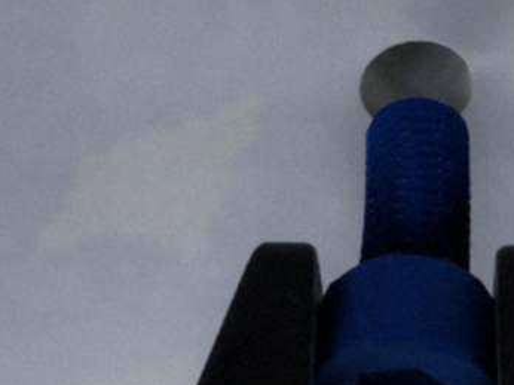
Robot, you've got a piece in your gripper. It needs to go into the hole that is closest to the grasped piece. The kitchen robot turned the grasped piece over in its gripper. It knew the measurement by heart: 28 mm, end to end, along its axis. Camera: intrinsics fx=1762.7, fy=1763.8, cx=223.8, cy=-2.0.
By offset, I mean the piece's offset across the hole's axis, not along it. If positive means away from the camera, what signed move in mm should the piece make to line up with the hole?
+0.7 mm
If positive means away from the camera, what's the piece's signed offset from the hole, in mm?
-0.7 mm
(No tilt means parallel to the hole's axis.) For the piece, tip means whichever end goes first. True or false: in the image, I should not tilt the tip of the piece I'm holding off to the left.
False
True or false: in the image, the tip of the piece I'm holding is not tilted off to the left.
True
